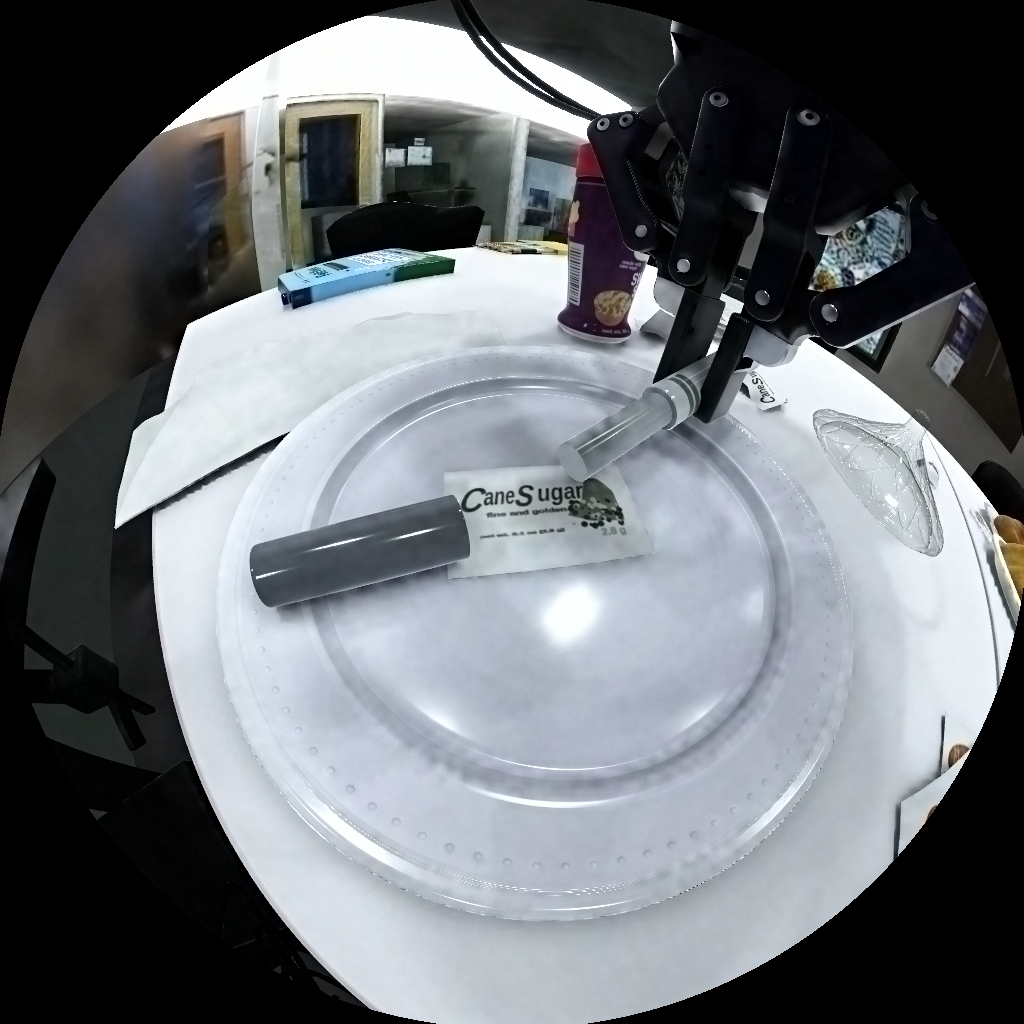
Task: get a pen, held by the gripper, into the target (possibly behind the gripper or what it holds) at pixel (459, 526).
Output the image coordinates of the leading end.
x=571, y=462
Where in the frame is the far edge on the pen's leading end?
x=562, y=465
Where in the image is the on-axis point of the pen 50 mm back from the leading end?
x=682, y=394
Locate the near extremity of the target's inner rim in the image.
x=466, y=526
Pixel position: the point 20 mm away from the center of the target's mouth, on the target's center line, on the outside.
x=540, y=506
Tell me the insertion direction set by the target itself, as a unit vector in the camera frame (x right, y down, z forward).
[-0.91, 0.23, -0.34]
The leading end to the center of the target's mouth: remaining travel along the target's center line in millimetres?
30.9 mm
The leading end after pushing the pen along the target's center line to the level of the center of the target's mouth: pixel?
x=451, y=488
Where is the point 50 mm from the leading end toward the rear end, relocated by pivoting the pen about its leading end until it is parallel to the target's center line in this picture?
x=696, y=439
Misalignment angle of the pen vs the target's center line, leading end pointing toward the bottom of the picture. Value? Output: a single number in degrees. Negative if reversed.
17.9
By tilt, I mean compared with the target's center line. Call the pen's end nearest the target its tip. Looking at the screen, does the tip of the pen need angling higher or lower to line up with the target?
Higher
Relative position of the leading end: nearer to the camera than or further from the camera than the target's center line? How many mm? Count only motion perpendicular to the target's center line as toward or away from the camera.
Nearer, 0.7 mm
